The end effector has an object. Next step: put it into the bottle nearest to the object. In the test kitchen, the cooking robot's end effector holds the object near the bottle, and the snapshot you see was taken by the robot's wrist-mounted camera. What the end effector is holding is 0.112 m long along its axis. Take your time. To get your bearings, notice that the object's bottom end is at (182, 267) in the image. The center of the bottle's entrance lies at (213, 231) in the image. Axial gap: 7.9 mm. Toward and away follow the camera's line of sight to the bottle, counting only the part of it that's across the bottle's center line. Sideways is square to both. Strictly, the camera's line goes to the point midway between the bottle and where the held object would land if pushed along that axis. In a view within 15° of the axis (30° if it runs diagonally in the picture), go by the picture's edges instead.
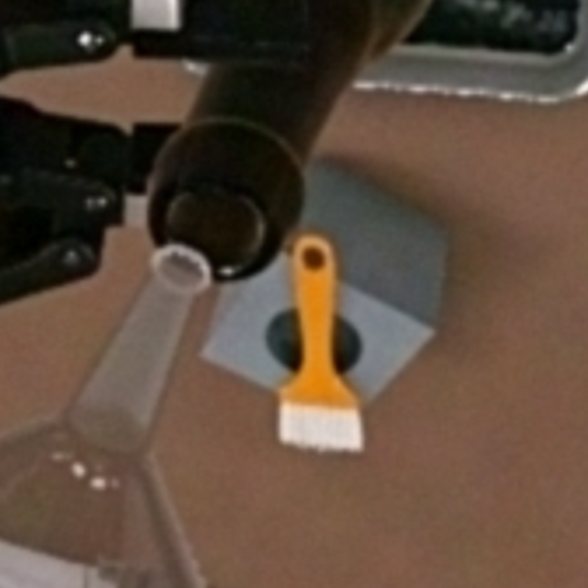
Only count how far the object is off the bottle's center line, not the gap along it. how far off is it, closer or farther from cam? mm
farther, 5.0 mm

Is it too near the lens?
No

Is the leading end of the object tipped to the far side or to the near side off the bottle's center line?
Near side

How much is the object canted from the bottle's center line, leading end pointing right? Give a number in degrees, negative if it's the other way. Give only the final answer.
4

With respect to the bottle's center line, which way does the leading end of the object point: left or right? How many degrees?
4° right
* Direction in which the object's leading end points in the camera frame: [0.21, -0.74, 0.64]
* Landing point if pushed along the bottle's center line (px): (192, 242)
